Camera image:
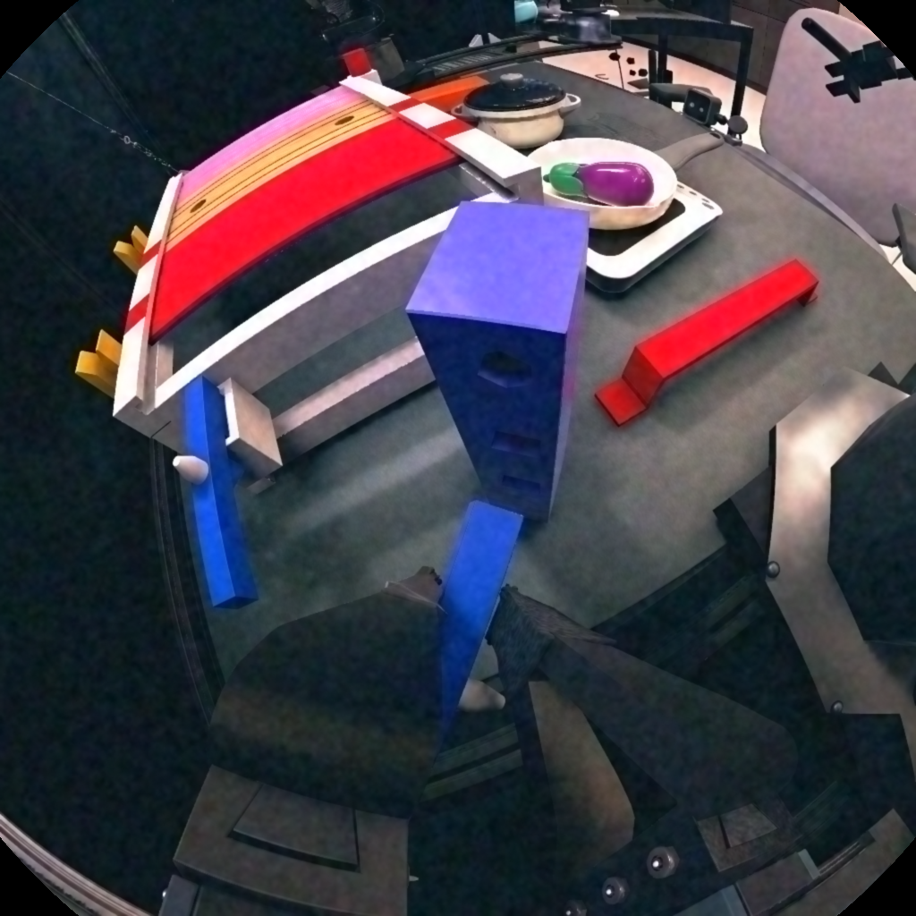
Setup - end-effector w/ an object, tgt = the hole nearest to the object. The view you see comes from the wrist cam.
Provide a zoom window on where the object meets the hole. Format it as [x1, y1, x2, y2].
[220, 350, 670, 800]
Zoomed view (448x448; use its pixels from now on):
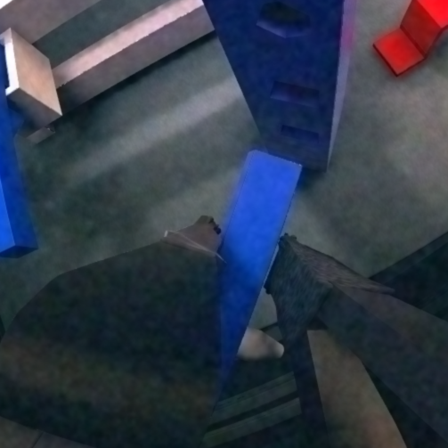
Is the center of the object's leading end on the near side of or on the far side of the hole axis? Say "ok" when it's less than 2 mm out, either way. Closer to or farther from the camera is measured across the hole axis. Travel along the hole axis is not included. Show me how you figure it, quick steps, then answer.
Leading end at (274, 158), hole at (292, 94)
Gap along the axis ≈ 24.1 mm
Pushed straight in, it lands at (296, 81)
Its miss has a component of 12.7 px to the near side
Scale that way ≈ 1.22 px/mm
Offset = 12.7 / 1.22 = 10.4 mm
=> Near side
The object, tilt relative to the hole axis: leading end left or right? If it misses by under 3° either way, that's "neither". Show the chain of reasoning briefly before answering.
Leading end at (274, 158)
30 mm back along its center line: (240, 259)
If it were straight, that would be at (243, 261)
The difference has a component of 3.5 px left
At about 3.66 px/mm, that's 3.5 / 3.66 = 1.0 mm
Its tail end leans asin(1.0 / 30) = 2° that way, so its leading end points right
=> neither
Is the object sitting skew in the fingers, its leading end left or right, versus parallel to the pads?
Right
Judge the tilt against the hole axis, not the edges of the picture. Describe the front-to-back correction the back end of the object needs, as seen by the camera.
Leaning toward the camera
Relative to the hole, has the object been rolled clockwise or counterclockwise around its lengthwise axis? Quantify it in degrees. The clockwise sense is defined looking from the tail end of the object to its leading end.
19° clockwise
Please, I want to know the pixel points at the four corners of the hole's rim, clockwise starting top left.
(264, 78), (319, 90), (319, 108), (269, 97)
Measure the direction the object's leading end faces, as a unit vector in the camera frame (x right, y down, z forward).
[0.32, -0.93, 0.19]
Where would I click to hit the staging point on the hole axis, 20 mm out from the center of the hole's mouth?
(276, 152)
